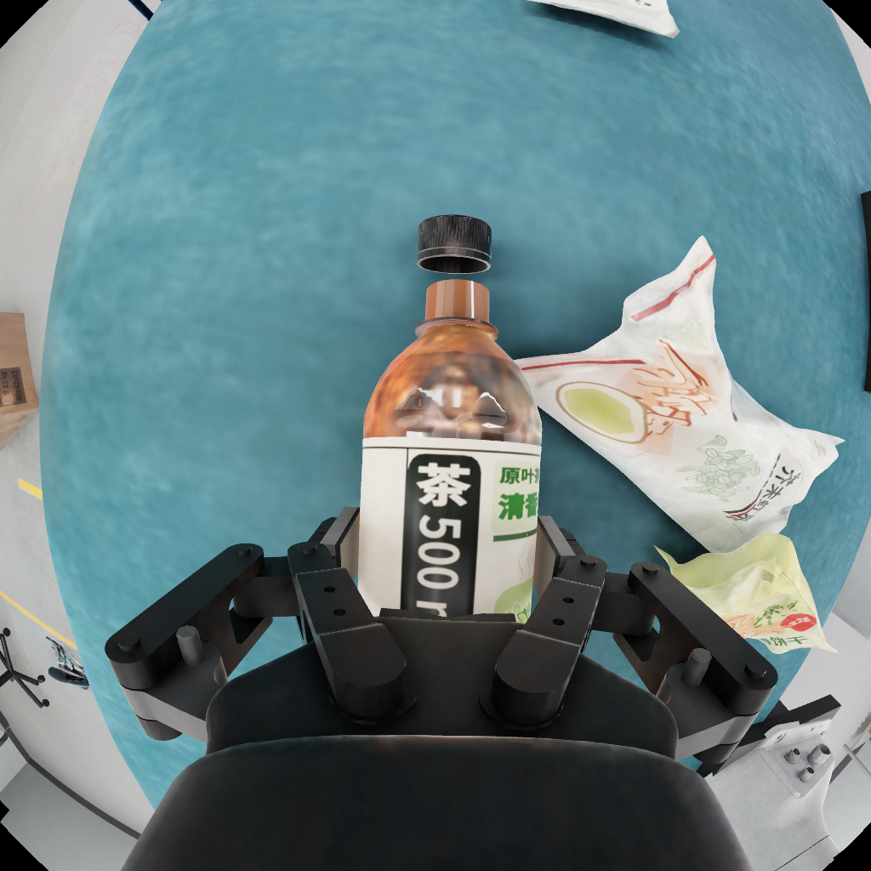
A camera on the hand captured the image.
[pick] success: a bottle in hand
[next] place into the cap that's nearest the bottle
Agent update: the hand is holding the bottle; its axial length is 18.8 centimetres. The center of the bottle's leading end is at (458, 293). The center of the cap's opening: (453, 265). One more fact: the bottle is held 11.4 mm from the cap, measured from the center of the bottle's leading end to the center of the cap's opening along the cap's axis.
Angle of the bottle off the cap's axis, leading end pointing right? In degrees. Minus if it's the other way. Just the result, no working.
0

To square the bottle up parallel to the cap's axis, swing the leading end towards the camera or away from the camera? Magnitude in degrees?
14° towards

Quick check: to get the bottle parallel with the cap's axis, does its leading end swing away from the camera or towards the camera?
Towards

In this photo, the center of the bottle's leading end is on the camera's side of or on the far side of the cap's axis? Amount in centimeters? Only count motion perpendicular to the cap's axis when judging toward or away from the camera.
0.05 cm to the far side

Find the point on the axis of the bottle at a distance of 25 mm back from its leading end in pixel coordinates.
(455, 352)

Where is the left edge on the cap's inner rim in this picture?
(419, 264)

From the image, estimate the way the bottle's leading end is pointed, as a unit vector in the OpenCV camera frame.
[0.05, -1.00, 0.07]

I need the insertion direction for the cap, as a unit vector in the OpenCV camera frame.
[0.04, -0.98, -0.17]

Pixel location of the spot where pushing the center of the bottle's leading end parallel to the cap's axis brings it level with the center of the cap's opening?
(459, 265)
